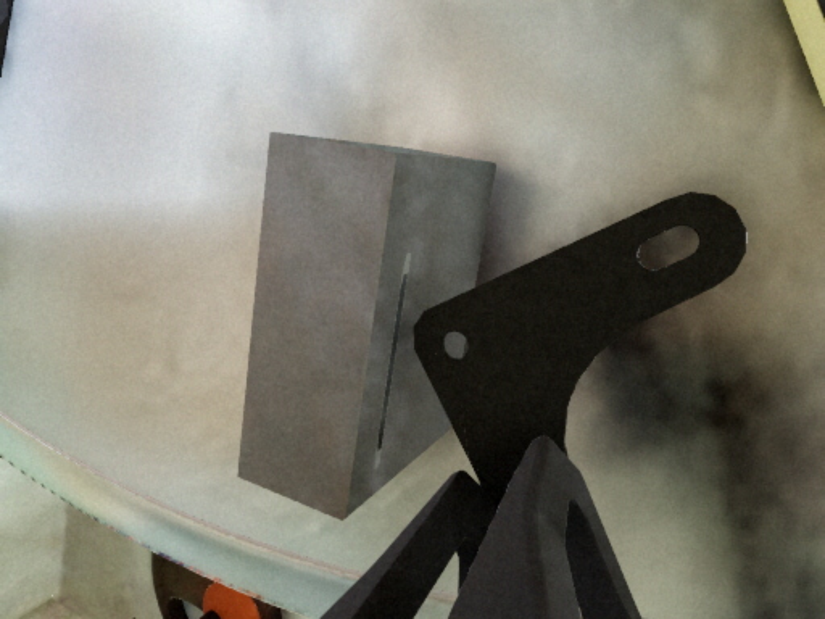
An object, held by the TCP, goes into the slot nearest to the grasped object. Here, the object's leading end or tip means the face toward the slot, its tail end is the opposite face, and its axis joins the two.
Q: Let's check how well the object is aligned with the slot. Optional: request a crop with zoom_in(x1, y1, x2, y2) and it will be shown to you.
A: zoom_in(310, 140, 750, 580)
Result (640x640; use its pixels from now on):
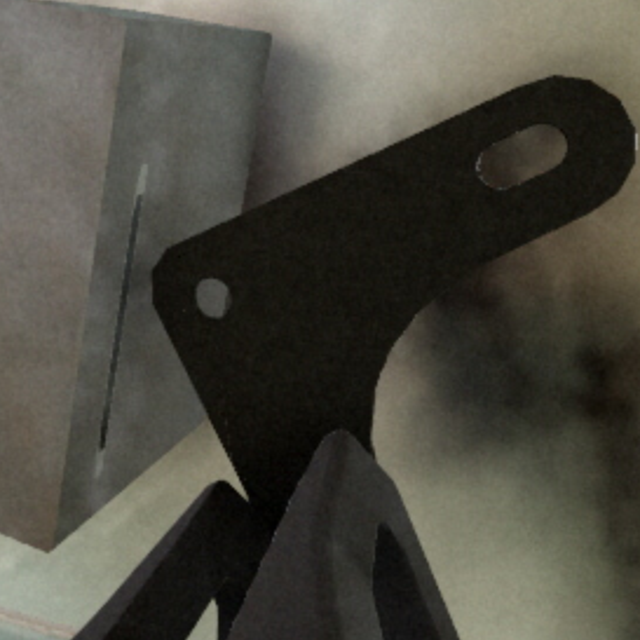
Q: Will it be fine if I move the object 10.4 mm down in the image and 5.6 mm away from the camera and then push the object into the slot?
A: Not yet. Swing the object's tail end 7 deg up in the image, pivoting on its leading end. Then make that move, and push it straight in.
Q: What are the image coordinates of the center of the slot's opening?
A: (119, 327)
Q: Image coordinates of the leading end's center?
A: (151, 271)
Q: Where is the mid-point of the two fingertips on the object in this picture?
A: (298, 482)
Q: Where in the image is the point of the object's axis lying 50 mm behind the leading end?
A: (449, 401)
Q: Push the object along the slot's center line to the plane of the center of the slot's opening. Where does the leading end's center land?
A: (124, 263)
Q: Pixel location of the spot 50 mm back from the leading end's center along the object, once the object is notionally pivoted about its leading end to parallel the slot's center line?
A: (464, 357)
